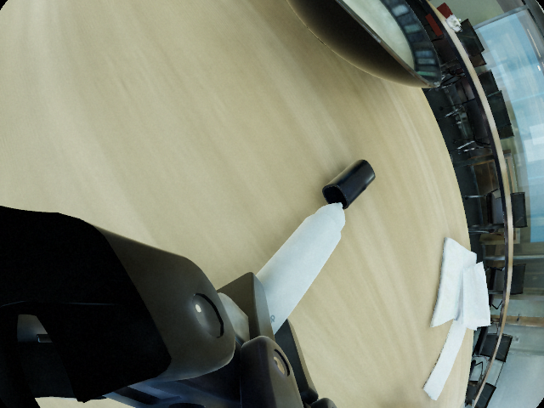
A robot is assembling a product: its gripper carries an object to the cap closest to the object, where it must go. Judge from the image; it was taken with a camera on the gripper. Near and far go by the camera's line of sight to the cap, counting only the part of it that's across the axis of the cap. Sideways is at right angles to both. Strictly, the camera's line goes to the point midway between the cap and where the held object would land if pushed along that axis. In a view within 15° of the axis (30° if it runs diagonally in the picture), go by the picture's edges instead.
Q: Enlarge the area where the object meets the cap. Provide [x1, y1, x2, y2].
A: [290, 160, 390, 260]
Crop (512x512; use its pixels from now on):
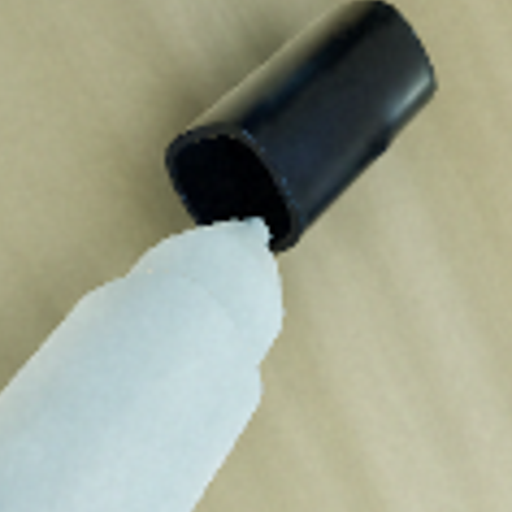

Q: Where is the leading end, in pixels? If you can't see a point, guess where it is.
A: [257, 227]

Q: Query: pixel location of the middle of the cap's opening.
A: [230, 194]

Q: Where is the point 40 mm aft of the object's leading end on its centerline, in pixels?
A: [95, 451]

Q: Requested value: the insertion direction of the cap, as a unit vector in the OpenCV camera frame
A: [0.72, -0.53, 0.44]

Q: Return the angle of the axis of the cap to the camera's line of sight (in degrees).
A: 51°

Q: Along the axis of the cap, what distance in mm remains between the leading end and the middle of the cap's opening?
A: 3.5 mm

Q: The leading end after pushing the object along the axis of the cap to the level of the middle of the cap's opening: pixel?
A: [274, 210]

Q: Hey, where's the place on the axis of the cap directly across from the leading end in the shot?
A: [213, 210]

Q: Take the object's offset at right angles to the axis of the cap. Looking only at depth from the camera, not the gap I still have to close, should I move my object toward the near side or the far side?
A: Toward the far side.

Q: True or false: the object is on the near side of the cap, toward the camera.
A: True

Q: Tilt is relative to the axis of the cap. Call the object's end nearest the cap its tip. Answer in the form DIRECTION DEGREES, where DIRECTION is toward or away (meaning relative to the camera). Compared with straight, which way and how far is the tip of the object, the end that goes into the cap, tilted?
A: away 14

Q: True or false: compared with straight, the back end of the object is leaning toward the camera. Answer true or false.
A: true
